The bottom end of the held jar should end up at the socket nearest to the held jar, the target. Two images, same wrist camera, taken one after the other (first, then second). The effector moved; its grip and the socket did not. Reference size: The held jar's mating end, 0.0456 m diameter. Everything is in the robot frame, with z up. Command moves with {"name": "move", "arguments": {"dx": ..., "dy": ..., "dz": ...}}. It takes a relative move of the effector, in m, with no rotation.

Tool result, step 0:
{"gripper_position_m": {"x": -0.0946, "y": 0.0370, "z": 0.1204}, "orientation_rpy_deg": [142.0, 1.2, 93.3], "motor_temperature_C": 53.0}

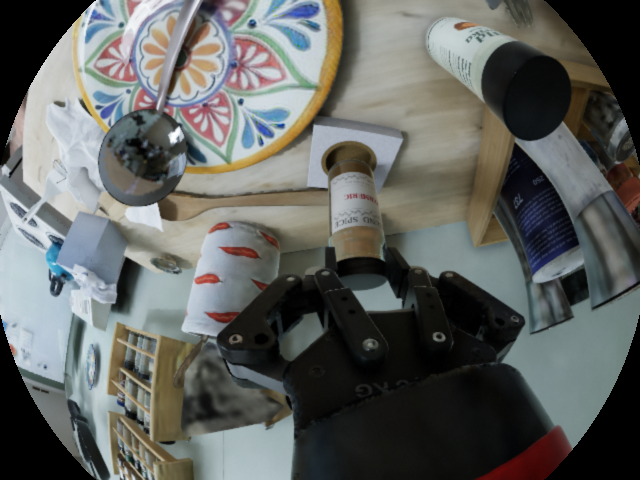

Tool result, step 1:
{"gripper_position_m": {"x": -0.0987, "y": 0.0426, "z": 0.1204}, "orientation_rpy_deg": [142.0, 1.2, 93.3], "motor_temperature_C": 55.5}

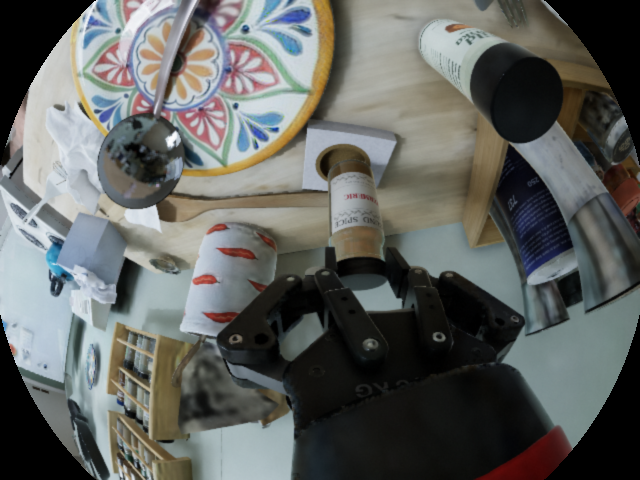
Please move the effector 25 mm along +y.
{"name": "move", "arguments": {"dx": 0.0000, "dy": 0.0250, "dz": 0.0000}}
